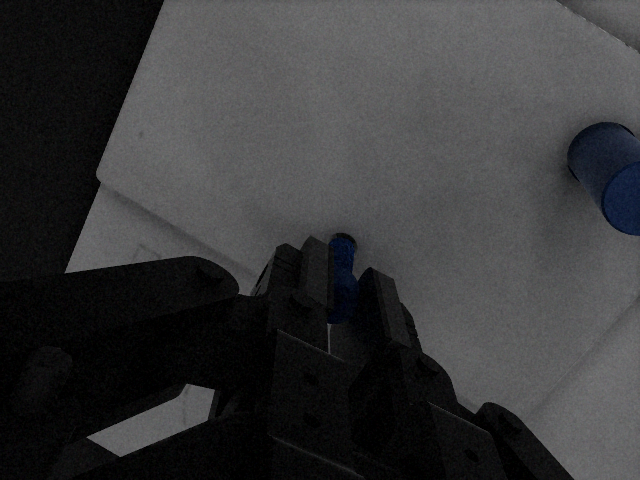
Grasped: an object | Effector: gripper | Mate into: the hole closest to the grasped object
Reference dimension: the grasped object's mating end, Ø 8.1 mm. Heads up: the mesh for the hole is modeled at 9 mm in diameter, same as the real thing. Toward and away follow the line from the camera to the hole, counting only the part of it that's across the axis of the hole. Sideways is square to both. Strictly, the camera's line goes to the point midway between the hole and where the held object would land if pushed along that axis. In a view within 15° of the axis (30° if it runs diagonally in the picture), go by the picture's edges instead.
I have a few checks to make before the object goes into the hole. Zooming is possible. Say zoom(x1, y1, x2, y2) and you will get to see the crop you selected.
zoom(300, 220, 400, 320)
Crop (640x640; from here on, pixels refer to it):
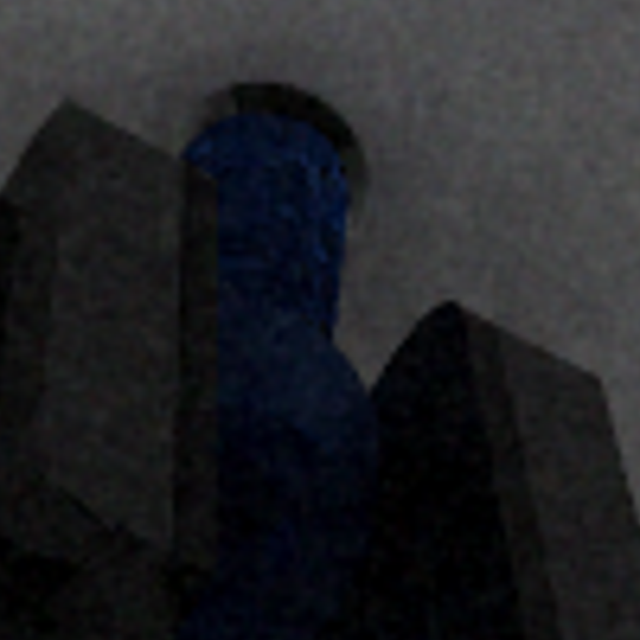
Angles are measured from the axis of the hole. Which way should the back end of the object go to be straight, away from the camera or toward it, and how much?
Toward the camera, 4 degrees.
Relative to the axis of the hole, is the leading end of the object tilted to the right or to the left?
left
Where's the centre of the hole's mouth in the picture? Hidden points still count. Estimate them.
[266, 177]
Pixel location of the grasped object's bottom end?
[260, 191]
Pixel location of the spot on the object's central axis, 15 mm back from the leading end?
[233, 362]
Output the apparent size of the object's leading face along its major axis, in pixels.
180
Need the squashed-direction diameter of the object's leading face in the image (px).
156
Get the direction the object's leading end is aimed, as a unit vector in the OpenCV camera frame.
[0.10, -0.46, 0.88]
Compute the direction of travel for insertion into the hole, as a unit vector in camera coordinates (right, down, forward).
[0.19, -0.36, 0.91]
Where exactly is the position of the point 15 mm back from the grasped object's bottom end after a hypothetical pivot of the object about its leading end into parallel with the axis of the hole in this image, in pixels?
[202, 327]
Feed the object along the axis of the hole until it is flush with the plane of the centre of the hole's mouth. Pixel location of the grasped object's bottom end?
[266, 177]
